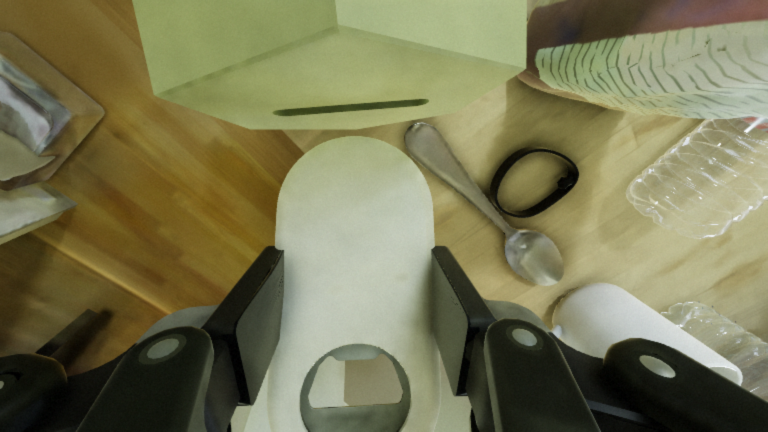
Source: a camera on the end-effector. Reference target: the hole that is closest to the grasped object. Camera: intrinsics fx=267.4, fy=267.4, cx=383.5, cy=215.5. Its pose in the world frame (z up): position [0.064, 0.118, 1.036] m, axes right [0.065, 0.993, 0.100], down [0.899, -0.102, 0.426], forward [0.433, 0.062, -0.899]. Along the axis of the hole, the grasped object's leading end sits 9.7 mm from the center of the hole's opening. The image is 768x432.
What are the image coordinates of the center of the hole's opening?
[352, 107]
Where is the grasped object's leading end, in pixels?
[357, 137]
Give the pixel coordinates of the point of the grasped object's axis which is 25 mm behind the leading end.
[356, 209]
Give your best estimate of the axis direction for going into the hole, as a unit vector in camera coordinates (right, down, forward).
[-0.09, -0.98, -0.18]
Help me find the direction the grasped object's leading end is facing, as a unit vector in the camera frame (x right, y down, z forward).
[-0.02, -0.98, 0.18]
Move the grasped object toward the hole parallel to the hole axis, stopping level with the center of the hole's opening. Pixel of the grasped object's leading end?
[353, 108]
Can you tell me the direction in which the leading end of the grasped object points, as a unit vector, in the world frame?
[-0.81, 0.10, -0.58]
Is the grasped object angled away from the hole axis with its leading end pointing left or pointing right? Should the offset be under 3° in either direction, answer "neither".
right
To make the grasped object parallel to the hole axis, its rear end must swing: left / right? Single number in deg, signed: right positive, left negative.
6
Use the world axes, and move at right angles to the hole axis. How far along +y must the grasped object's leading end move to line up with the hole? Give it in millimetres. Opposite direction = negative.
-0.5
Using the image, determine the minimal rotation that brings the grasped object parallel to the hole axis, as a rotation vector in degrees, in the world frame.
[-1, 20, 5]
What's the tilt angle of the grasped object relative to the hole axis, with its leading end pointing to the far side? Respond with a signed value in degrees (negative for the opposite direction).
20
